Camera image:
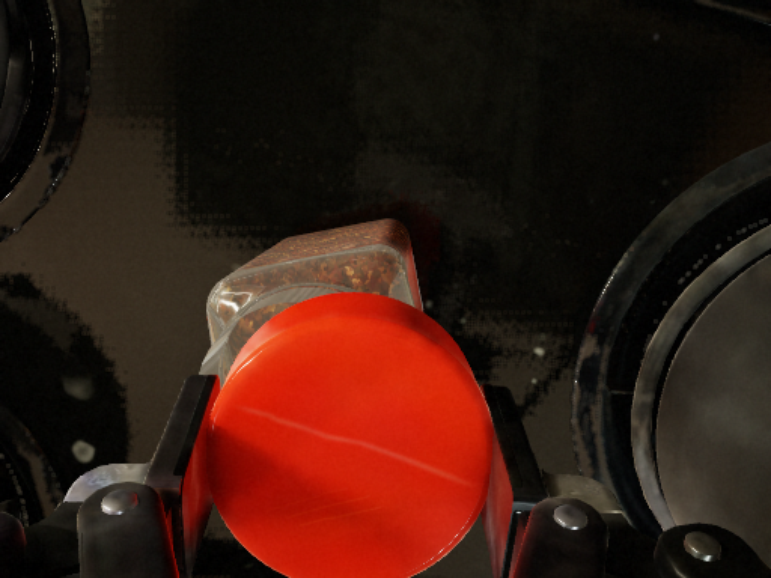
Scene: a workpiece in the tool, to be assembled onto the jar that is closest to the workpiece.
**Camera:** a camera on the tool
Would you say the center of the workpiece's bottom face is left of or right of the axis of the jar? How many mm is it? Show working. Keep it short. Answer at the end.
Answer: Leading end at (351, 416), jar at (299, 405)
Gap along the axis ≈ 14.5 mm
Pushed straight on, it lands at (356, 394)
Its miss has a component of 50.0 px right
Scale that way ≈ 4.21 px/mm
Offset = 50.0 / 4.21 = 11.9 mm
Answer: 11.9 mm right

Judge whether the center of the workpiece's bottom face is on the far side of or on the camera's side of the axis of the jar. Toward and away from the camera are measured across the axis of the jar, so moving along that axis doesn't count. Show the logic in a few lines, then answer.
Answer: Leading end at (351, 416), jar at (299, 405)
Gap along the axis ≈ 14.5 mm
Pushed straight on, it lands at (356, 394)
Its miss has a component of 29.7 px towards the camera
Scale that way ≈ 4.0 px/mm
Offset = 29.7 / 4.0 = 7.4 mm
Answer: camera's side

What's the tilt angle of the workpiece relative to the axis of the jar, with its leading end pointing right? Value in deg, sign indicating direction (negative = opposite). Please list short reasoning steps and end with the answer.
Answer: Leading end at (351, 416)
20 mm back along its center line: (349, 455)
If it were straight, that would be at (341, 453)
The difference has a component of 8.4 px right
At about 5.26 px/mm, that's 8.4 / 5.26 = 1.6 mm
Its rear end leans asin(1.6 / 20) = 5° that way, so its leading end points left
Answer: -5
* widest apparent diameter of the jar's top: 211 px
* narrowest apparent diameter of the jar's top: 197 px
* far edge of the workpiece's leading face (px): (309, 527)
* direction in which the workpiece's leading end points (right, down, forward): [-0.03, -0.20, 0.98]
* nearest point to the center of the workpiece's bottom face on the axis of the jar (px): (288, 427)
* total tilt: 5 degrees
